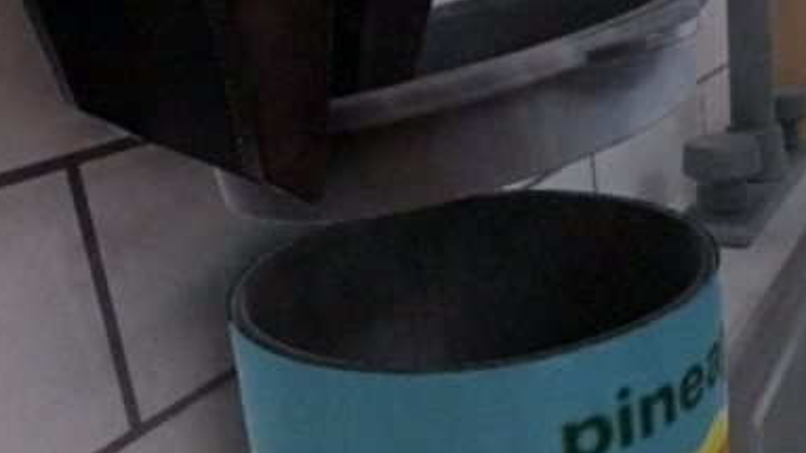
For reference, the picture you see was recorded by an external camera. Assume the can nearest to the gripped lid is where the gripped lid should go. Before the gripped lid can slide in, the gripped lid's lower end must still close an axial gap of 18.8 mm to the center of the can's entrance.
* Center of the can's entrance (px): x=473, y=258
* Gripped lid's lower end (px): x=459, y=125
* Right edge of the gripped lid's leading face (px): x=689, y=67
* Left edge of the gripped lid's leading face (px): x=230, y=184
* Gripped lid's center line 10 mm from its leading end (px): x=439, y=48
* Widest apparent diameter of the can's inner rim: 461 px
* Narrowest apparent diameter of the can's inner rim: 164 px
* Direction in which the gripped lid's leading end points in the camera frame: [0.24, 0.93, 0.27]
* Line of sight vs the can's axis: 70°
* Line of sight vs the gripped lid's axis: 77°
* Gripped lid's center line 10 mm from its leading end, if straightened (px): x=450, y=46
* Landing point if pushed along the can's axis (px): x=474, y=266

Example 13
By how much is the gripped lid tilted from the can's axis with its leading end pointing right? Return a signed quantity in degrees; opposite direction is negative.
8

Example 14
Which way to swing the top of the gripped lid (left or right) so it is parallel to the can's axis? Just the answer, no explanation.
Right

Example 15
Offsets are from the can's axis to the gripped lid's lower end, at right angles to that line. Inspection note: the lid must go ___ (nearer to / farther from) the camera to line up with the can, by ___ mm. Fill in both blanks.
Farther from, 3.2 mm

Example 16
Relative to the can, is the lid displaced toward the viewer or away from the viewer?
Toward the viewer

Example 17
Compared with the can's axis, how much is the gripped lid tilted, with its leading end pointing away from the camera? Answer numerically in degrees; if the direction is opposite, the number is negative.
2

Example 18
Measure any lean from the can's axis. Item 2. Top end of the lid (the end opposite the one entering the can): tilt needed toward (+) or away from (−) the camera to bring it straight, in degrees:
-2°
